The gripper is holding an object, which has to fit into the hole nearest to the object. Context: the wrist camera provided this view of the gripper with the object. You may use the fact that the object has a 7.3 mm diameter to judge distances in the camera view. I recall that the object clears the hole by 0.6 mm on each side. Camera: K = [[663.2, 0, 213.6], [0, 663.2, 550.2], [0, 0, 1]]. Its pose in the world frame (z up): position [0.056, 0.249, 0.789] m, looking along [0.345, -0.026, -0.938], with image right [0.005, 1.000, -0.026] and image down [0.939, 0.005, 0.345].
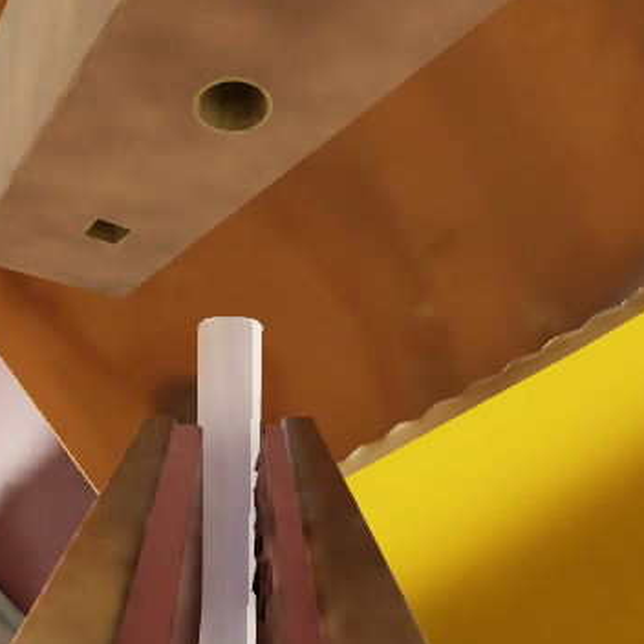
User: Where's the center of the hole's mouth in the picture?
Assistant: x=232, y=107

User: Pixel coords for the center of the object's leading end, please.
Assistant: x=230, y=322

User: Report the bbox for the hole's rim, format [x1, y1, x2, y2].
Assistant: [197, 81, 268, 131]

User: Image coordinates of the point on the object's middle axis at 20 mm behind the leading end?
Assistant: x=227, y=496

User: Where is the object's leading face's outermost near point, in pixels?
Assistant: x=230, y=316

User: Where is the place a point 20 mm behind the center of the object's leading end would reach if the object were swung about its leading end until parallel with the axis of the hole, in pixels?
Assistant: x=229, y=496

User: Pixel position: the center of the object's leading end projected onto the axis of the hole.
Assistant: x=231, y=327

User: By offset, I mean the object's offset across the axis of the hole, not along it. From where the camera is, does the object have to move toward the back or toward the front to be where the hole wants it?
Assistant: back

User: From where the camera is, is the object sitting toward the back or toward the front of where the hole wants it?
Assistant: front

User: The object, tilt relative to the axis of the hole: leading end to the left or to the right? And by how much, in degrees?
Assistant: 0.6° right

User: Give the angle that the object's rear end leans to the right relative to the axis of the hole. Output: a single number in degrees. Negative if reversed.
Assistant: -0.6

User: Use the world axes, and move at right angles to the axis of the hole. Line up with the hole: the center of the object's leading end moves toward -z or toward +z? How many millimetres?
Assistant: 1.5 mm -z

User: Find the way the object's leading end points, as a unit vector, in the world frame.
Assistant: [-0.98, 0.01, -0.19]

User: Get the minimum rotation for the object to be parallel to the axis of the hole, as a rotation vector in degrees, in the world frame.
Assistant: [0, -12, 1]

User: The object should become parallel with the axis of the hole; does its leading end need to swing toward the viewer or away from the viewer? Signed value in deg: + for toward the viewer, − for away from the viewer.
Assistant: -11.6

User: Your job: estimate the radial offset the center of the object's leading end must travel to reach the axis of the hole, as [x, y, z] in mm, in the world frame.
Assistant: [0.6, 0.2, -1.5]

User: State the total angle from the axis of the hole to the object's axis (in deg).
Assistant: 11.6
